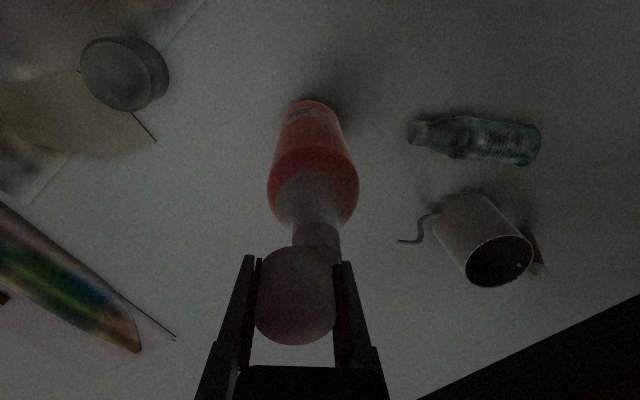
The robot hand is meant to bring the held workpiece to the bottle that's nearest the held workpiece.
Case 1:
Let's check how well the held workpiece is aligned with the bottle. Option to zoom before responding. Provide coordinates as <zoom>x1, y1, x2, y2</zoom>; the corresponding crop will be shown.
<zoom>200, 150, 390, 340</zoom>
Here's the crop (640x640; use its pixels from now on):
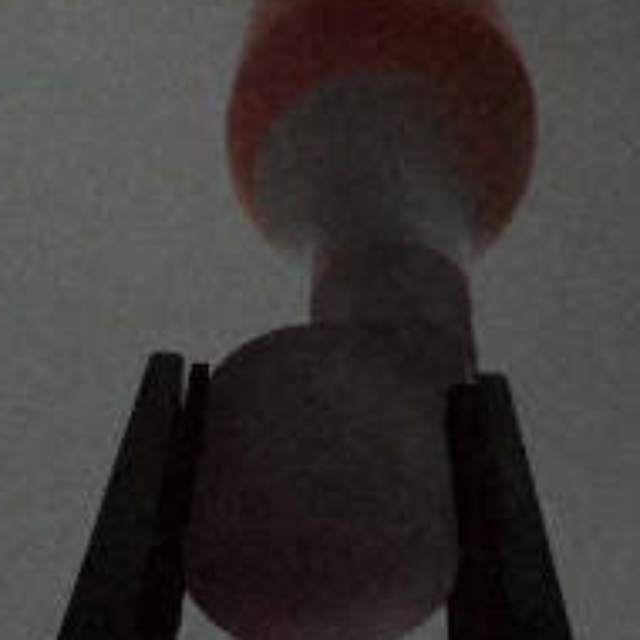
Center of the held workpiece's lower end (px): (324, 424)
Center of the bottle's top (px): (396, 385)
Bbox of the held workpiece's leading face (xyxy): [196, 323, 450, 515]
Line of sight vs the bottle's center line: 41°
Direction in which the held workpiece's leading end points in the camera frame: [-0.05, -0.48, 0.87]
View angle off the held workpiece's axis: 43°
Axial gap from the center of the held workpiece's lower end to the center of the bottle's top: 14 mm
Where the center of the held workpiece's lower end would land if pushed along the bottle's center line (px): (326, 353)
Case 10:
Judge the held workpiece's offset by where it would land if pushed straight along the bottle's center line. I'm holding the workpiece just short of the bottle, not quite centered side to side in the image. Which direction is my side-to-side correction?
Rightward.
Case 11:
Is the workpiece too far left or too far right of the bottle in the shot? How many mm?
Left, 10 mm
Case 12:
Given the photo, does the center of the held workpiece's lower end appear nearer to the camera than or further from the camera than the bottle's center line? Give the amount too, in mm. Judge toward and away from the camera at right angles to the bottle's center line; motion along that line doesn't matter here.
6 mm nearer
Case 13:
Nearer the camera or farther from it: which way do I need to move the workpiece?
Farther from it.
